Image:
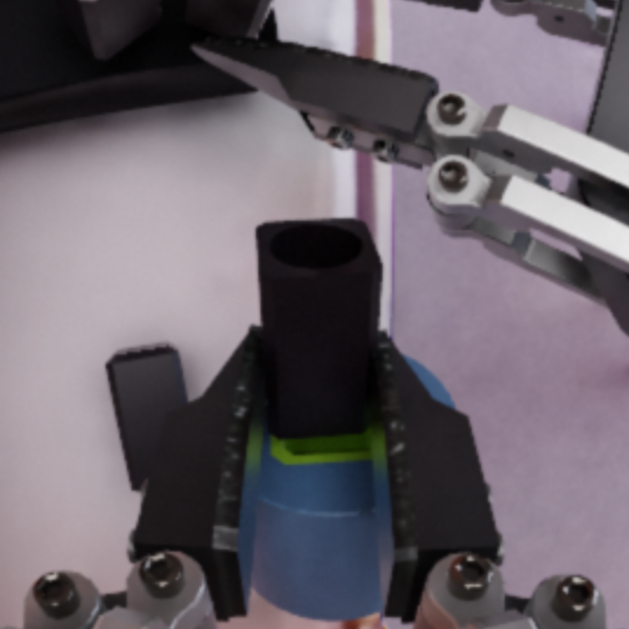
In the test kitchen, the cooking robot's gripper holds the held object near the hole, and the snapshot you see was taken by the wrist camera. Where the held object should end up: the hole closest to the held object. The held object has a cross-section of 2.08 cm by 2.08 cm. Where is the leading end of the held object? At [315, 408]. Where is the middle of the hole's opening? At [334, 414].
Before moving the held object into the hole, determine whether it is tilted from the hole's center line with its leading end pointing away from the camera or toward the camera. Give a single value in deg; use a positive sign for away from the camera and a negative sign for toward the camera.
-1.2
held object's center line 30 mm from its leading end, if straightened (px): [312, 289]
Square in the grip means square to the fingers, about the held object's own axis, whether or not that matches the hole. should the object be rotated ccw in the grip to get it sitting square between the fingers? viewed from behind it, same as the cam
no
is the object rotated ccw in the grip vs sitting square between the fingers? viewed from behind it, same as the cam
yes
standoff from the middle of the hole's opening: 2 mm
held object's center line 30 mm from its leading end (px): [315, 287]
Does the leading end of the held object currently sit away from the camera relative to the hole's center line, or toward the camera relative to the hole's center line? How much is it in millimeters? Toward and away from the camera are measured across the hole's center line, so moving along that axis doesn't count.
0 mm
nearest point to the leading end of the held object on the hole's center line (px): [334, 409]
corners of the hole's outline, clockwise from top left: [281, 382], [379, 377], [393, 449], [282, 456]
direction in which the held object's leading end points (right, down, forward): [0.01, 0.84, 0.54]
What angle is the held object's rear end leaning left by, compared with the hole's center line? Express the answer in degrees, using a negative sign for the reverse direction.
-1.2
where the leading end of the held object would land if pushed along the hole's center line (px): [316, 413]
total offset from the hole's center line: 4 mm
